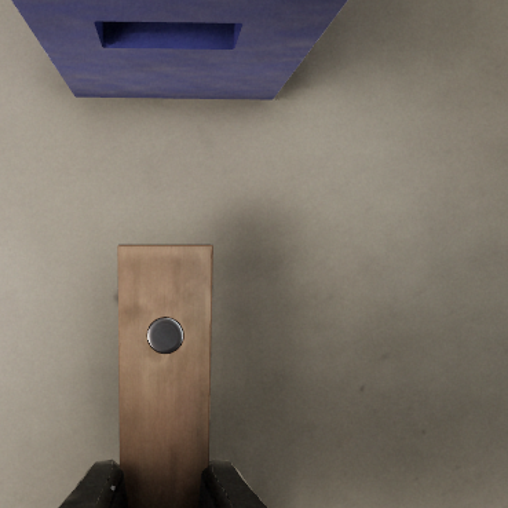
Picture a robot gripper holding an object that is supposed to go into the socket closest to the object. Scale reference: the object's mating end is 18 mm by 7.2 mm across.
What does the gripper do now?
Swing the object's back end 3° away from the camera, pivoting on its leading end. Turn it 2° counterclockwise, as seen from its back end. Shift the object 5.6 mm toward the camera. Then slide it straight in.
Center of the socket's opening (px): [168, 36]
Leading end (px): [164, 245]
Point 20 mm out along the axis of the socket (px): [166, 162]
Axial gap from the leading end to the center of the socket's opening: 34.3 mm
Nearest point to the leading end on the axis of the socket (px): [165, 245]
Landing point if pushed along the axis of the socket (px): [167, 47]
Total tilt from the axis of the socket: 3°
